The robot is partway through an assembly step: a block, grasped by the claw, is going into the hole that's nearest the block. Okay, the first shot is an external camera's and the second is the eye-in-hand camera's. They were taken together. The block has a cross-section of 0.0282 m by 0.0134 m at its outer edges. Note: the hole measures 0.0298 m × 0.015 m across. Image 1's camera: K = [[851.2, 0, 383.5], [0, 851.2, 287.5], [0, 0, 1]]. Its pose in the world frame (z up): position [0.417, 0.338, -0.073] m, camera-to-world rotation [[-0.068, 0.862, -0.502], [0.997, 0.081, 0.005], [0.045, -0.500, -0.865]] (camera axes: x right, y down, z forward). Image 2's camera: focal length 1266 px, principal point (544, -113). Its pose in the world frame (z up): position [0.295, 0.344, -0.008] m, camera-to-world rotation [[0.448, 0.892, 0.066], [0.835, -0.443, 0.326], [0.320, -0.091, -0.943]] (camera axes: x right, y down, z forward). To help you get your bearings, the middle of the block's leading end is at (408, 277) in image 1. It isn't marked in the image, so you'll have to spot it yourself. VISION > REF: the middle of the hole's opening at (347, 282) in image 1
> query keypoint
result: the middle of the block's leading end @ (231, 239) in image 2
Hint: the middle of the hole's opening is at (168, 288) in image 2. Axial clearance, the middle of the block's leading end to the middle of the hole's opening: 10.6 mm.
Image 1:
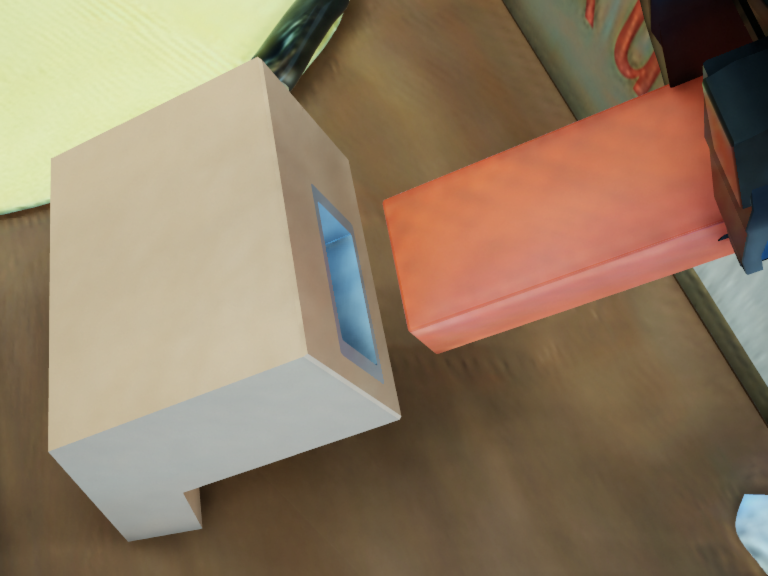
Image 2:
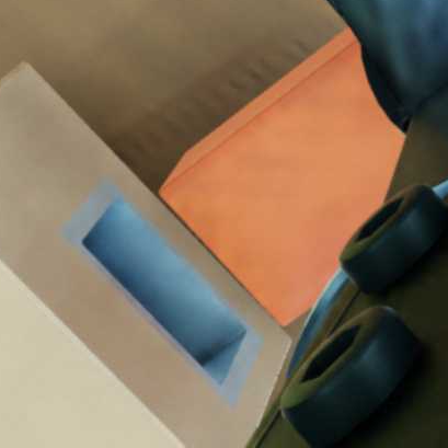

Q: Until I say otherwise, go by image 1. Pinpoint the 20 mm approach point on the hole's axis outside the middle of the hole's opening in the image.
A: (444, 244)
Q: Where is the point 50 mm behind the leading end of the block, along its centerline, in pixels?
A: (672, 178)
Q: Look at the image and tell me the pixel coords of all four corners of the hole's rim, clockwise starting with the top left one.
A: (317, 200), (351, 234), (377, 366), (342, 339)
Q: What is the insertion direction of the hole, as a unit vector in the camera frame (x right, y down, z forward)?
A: [-0.90, 0.35, 0.28]
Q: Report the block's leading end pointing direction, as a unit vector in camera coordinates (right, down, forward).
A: [-0.89, 0.33, 0.30]
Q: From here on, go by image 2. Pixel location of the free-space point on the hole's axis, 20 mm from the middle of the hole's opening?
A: (265, 211)
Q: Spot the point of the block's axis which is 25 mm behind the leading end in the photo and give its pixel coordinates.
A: (355, 147)
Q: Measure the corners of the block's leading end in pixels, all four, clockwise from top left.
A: (183, 153), (301, 281), (282, 329), (155, 193)
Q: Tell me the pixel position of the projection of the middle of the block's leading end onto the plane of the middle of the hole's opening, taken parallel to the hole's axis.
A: (182, 279)
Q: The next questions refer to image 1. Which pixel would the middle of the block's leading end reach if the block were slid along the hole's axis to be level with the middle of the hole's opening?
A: (358, 296)
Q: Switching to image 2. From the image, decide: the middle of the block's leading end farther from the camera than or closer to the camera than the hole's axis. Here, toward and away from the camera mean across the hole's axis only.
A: farther
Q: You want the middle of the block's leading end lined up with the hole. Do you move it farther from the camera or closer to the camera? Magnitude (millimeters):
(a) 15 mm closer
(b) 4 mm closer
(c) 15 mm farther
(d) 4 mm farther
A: b
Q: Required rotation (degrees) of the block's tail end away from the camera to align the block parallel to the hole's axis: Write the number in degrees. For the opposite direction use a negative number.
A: +0.6
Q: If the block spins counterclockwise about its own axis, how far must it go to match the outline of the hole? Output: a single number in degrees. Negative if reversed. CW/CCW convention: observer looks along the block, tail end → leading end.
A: -0.7
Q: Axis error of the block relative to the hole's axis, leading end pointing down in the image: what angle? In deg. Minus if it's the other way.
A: -1.5
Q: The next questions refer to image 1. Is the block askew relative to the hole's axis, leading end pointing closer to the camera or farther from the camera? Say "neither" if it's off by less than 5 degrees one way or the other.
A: neither
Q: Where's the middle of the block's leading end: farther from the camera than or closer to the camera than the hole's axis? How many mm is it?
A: farther, 3 mm
